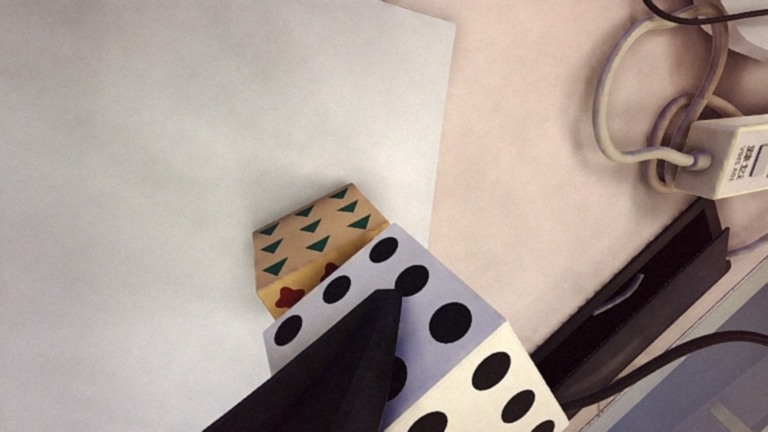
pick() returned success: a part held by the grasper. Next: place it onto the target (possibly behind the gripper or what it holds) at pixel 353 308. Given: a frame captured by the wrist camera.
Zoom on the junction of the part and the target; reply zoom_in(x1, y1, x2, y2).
zoom_in(140, 12, 560, 432)
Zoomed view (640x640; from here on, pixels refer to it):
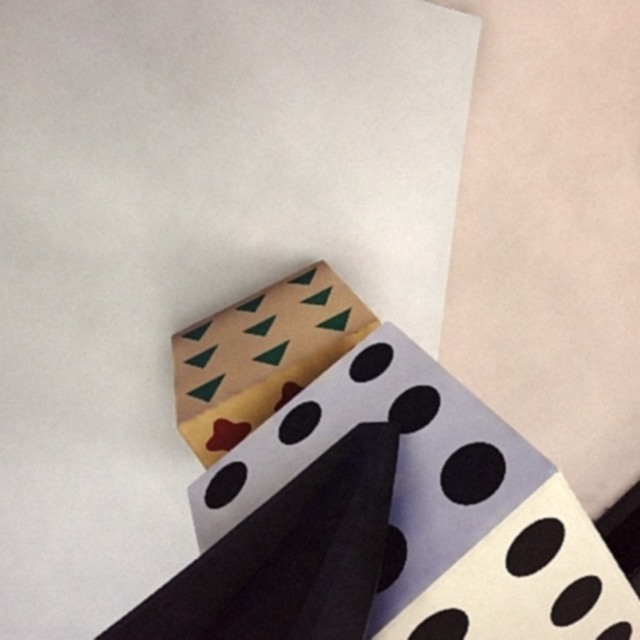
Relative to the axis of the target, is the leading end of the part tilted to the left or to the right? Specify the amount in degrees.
4° left
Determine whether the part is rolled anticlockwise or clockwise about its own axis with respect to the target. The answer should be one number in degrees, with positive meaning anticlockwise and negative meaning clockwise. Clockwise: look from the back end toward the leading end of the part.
12
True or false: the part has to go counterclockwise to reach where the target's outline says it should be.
False.
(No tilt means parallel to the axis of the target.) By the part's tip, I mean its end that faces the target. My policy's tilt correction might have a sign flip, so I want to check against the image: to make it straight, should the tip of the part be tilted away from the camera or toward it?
The tip should be tilted away from the camera.
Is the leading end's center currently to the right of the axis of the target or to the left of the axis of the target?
right
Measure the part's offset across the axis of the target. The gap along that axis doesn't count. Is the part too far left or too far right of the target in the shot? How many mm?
Right, 5 mm
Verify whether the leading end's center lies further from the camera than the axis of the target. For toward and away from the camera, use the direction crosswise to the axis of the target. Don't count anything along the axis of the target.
no
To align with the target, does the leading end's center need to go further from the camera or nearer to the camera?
further
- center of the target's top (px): [325, 452]
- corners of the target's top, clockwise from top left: [174, 428], [381, 318], [445, 471], [275, 570]
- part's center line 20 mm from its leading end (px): [389, 524]
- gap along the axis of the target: 17 mm
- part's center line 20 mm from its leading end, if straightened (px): [383, 525]
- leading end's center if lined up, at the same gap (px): [342, 490]
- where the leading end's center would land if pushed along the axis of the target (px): [336, 432]
